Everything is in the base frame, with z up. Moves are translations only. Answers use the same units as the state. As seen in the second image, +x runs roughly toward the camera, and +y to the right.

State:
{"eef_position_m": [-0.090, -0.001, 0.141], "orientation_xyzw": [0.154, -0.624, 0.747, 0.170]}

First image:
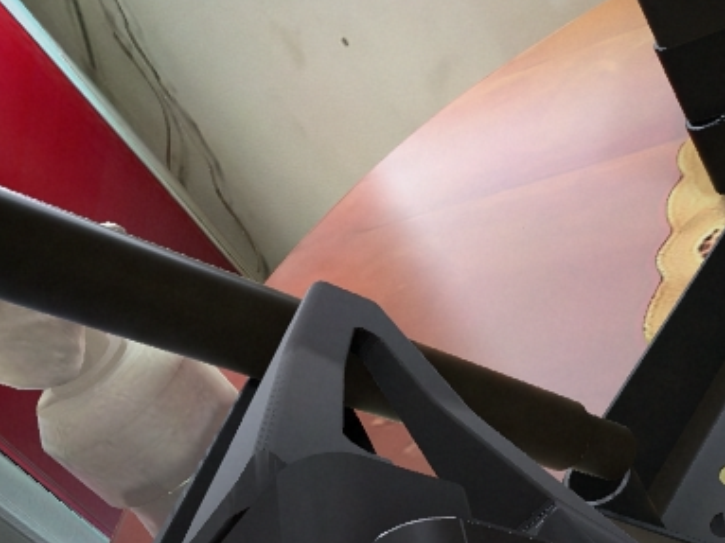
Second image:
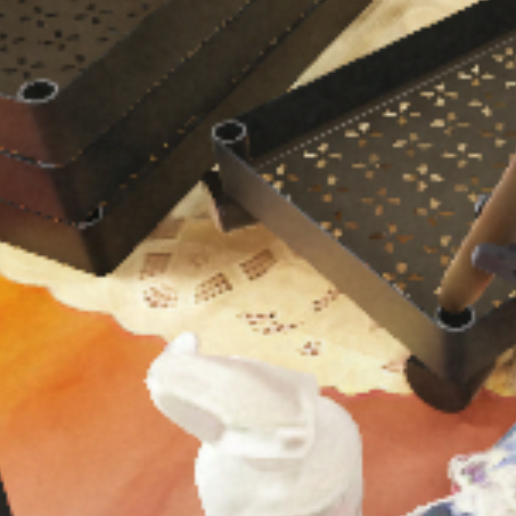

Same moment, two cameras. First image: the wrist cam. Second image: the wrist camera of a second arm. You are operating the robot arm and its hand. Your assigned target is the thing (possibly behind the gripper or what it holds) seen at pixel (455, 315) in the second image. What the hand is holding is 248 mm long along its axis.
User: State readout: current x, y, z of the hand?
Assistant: [-0.090, -0.001, 0.141]
